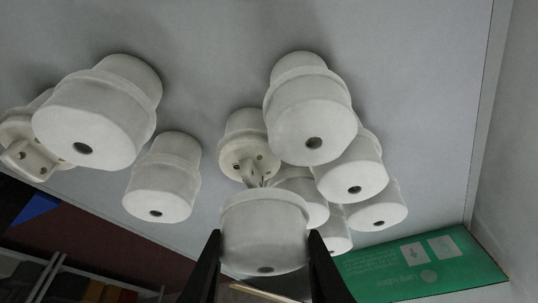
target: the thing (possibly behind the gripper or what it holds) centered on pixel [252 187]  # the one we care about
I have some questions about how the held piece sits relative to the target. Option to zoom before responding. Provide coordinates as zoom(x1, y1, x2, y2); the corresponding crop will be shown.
zoom(200, 150, 350, 300)
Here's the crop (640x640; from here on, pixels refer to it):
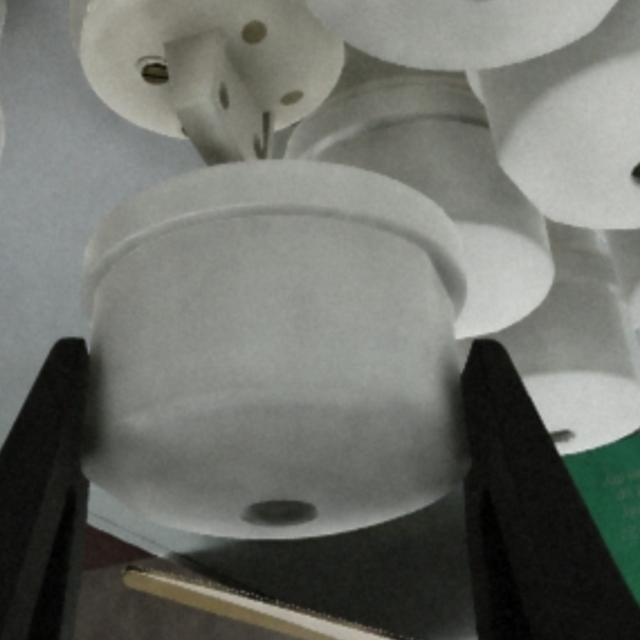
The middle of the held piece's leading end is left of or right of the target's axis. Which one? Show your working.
Leading end at (274,266), target at (223,160)
Gap along the axis ≈ 18.3 mm
Pushed straight on, it lands at (272,155)
Its miss has a component of 49.4 px right
Scale that way ≈ 6.75 px/mm
Offset = 49.4 / 6.75 = 7.3 mm
Answer: Right
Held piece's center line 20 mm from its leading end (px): (277,415)
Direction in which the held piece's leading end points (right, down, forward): [-0.03, -0.72, 0.69]
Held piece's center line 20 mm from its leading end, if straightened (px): (277,414)
